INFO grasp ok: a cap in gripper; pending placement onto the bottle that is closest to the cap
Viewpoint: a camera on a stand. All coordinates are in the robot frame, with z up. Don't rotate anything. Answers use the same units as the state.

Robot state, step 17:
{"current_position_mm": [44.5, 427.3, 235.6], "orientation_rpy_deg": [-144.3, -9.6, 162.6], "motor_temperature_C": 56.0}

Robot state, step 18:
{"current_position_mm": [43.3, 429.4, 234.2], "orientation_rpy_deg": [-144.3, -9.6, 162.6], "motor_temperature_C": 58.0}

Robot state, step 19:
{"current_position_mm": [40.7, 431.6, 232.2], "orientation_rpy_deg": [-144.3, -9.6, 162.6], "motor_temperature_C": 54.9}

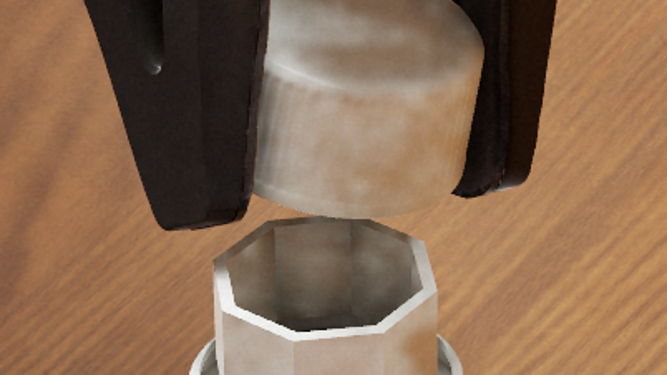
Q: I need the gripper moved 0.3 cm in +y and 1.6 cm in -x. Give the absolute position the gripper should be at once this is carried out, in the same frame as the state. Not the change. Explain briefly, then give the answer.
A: Now at [40.7, 431.6, 232.2]
Move by [-16.0, 3.0, 0.0]
x: 40.7 - 16.0 = 24.7
y: 431.6 + 3.0 = 434.6
z: 232.2 + 0.0 = 232.2
Final answer: [24.7, 434.6, 232.2]
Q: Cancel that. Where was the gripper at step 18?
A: [43.3, 429.4, 234.2]
